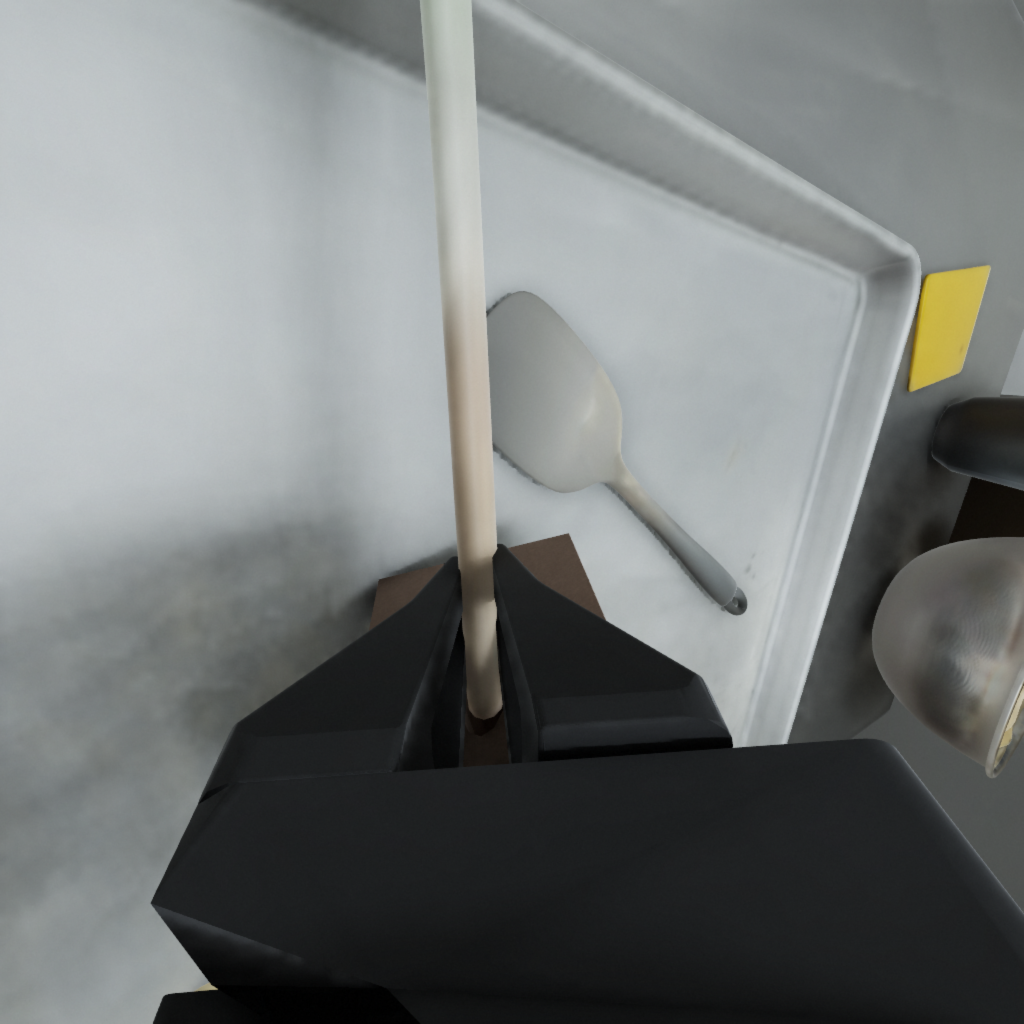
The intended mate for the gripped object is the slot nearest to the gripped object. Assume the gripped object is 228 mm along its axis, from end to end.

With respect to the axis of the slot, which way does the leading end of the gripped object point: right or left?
Left
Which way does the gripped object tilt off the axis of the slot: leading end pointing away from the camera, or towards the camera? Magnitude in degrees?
Towards, 11 degrees
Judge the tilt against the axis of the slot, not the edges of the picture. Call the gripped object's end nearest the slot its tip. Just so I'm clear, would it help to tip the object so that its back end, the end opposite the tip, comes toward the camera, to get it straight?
Yes
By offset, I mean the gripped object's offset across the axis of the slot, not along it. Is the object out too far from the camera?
No
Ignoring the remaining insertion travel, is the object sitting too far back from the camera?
No.
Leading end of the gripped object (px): x=486, y=703
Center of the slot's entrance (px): x=484, y=690
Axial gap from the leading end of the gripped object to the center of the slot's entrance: 1.0 mm
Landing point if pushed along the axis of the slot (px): x=487, y=706
